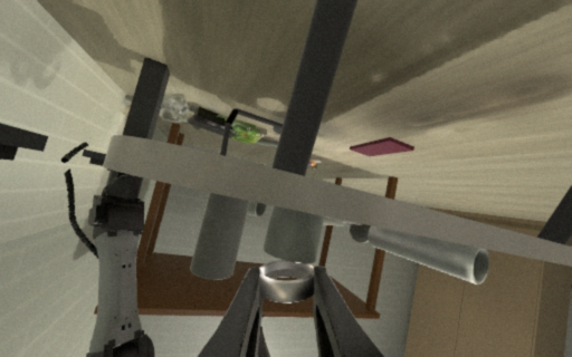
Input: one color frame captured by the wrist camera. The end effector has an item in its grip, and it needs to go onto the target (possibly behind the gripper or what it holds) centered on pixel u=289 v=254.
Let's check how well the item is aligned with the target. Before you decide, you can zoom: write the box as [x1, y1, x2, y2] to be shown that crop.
[220, 180, 350, 310]
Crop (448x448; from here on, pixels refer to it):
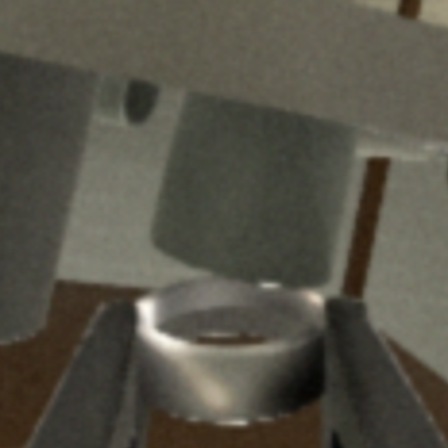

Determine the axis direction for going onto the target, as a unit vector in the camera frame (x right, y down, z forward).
[0.22, -0.97, 0.09]

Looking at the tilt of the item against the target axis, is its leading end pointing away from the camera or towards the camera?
towards

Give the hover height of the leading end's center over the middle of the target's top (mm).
5

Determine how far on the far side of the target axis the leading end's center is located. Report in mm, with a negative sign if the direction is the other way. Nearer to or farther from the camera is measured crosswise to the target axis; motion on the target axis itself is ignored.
-7

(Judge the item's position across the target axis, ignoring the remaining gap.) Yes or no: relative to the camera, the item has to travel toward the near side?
No

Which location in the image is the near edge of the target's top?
[233, 280]

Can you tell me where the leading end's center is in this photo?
[230, 309]

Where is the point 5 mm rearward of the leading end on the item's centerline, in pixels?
[231, 347]

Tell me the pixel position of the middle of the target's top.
[239, 255]

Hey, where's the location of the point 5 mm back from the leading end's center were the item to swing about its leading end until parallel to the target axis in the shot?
[222, 347]

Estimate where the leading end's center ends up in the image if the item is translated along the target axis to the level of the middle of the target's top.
[239, 269]

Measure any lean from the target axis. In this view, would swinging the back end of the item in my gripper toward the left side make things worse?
No

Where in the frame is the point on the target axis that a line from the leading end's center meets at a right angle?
[231, 291]

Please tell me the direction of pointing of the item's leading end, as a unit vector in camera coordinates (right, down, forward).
[-0.01, -1.00, 0.03]

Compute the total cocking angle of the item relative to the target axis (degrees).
13
